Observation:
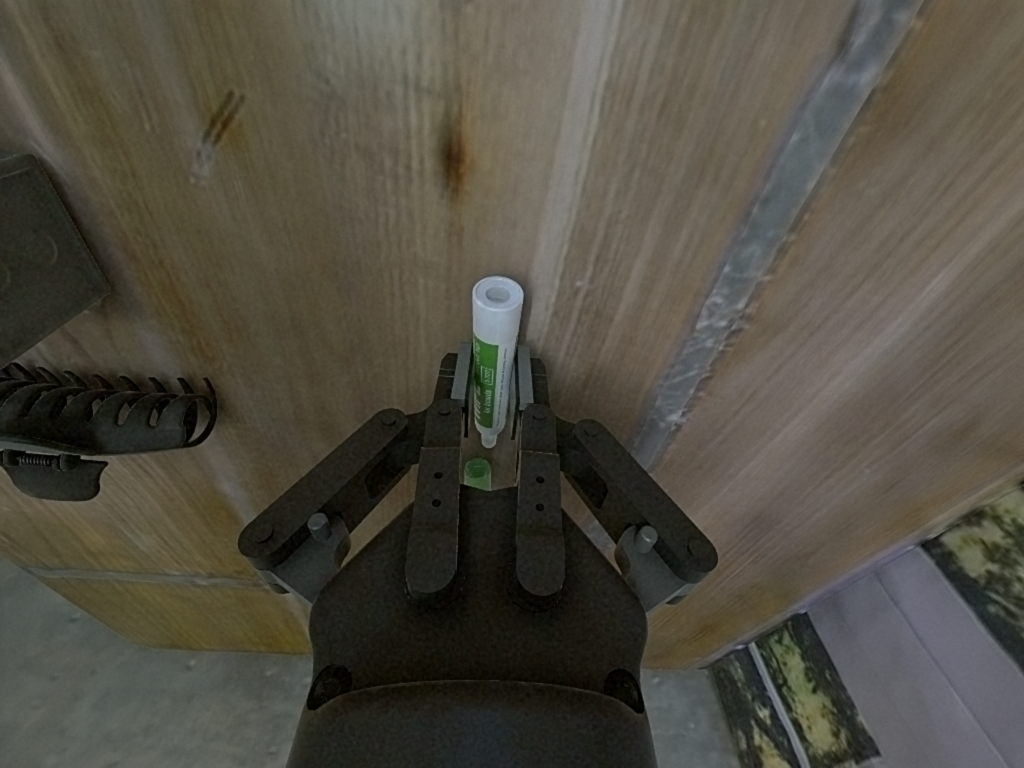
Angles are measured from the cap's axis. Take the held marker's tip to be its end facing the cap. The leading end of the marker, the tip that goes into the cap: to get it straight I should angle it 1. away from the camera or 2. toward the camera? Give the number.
2
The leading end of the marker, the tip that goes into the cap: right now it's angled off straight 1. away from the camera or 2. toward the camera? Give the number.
1
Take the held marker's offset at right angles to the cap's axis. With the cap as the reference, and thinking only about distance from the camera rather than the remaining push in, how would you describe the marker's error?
Further from the camera than the target
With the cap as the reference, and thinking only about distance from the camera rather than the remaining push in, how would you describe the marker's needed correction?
Closer to the camera
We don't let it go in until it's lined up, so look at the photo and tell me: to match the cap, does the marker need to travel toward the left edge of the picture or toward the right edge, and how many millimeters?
Toward the left edge, 5.4 mm
